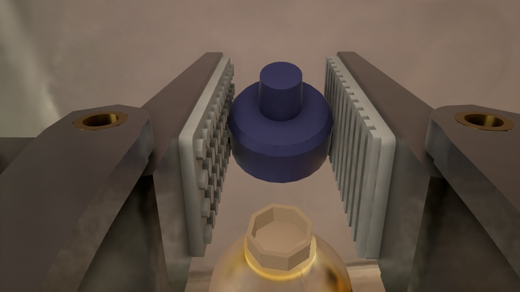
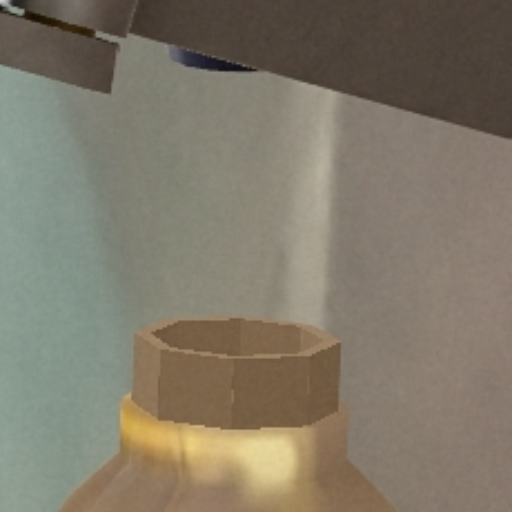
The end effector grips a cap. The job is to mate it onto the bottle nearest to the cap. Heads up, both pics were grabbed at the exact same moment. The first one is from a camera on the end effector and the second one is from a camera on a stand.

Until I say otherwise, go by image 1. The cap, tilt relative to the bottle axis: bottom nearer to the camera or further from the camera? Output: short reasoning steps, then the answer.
Bottom at (279, 142)
20 mm back along its center line: (280, 82)
If it were straight, that would be at (279, 73)
The difference has a component of 8.0 px nearer to the camera
At about 2.38 px/mm, that's 8.0 / 2.38 = 3.4 mm
Its upper end leans asin(3.4 / 20) = 10° that way, so its bottom points further from the camera
=> Further
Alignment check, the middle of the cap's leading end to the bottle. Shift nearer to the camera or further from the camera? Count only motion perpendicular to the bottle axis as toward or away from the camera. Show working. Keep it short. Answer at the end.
Image 1: bottom at (279, 142), bottle at (280, 228)
Image 2: bottom at (296, 38), bottle at (237, 336)
Let g be the gap along the axis, d the offset away from image 1's camera, and s the offset to the right in image 1
s ≈ 0.0 mm
In image 1 it looks 21.5 mm out along the axis: 0.61 g + 0.8 d = 21.5
In image 2 it looks 28.7 mm out along the axis: 0.98 g + 0.1 d - 0.18 s = 28.7
Solving: g = 28.8 mm, d = 4.9 mm
=> Nearer
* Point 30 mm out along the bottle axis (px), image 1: (279, 152)
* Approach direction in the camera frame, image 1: [0.04, 0.76, 0.65]
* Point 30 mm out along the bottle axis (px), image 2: (250, 28)
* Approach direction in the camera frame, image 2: [-0.04, 0.99, 0.16]
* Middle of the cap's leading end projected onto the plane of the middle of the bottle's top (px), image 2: (283, 333)
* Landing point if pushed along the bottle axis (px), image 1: (280, 215)
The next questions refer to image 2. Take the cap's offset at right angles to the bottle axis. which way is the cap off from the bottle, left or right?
right
